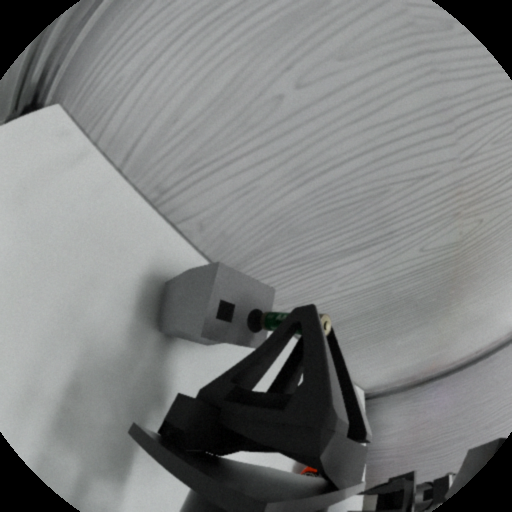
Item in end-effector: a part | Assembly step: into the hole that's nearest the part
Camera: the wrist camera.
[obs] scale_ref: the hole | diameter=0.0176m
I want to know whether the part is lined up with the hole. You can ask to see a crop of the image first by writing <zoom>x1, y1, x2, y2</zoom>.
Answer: <zoom>200, 280, 300, 380</zoom>
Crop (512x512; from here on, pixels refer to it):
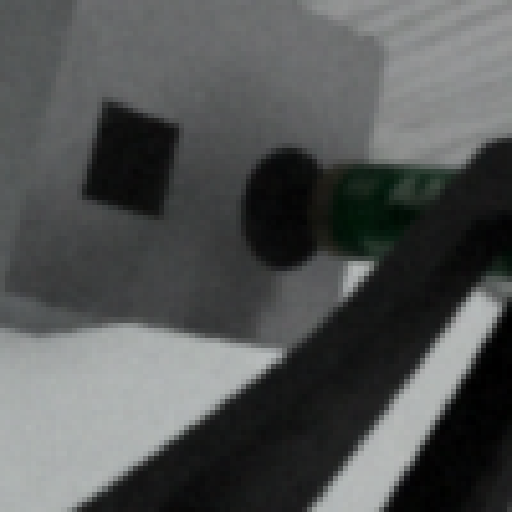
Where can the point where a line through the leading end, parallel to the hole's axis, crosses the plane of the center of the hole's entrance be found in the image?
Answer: (317, 207)
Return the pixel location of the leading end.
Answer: (341, 209)
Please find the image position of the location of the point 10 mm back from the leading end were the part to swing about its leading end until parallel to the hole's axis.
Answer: (394, 213)
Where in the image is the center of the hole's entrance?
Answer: (288, 209)
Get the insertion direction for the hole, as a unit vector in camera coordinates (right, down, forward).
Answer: [-0.69, 0.16, 0.71]
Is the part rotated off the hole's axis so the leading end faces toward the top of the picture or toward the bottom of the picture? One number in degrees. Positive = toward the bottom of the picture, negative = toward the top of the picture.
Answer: -1
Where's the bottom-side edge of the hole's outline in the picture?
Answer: (283, 271)
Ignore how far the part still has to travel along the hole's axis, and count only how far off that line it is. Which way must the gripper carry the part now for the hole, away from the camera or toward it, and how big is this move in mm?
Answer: Toward the camera, 5.7 mm.
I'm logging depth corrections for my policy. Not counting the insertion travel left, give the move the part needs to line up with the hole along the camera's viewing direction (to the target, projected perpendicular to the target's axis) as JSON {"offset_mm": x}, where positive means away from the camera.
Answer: {"offset_mm": -5.7}
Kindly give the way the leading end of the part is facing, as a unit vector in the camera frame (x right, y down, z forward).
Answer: [-0.66, 0.14, 0.74]
